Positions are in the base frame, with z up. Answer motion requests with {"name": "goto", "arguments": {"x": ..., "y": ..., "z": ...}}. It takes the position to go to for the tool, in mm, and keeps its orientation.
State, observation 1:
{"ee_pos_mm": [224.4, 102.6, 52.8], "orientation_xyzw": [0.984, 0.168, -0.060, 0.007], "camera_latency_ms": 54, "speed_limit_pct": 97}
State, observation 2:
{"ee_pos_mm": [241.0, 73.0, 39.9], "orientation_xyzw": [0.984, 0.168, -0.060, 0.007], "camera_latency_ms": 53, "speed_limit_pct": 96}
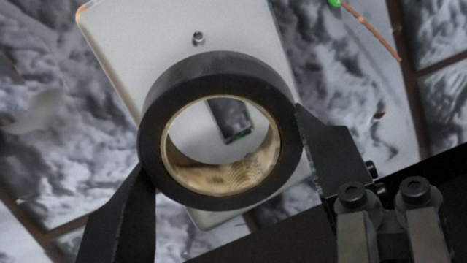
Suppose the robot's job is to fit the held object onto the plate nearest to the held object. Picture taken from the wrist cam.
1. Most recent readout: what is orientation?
[0.984, 0.168, -0.060, 0.007]
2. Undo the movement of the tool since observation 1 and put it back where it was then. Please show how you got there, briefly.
Now at [241.0, 73.0, 39.9]
Move by [-16.6, 29.6, 12.9]
x: 241.0 - 16.6 = 224.4
y: 73.0 + 29.6 = 102.6
z: 39.9 + 12.9 = 52.8
Answer: {"name": "goto", "arguments": {"x": 224.4, "y": 102.6, "z": 52.8}}
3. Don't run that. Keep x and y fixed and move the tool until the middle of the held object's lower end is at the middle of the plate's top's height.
{"name": "goto", "arguments": {"x": 241.0, "y": 73.0, "z": 19.1}}
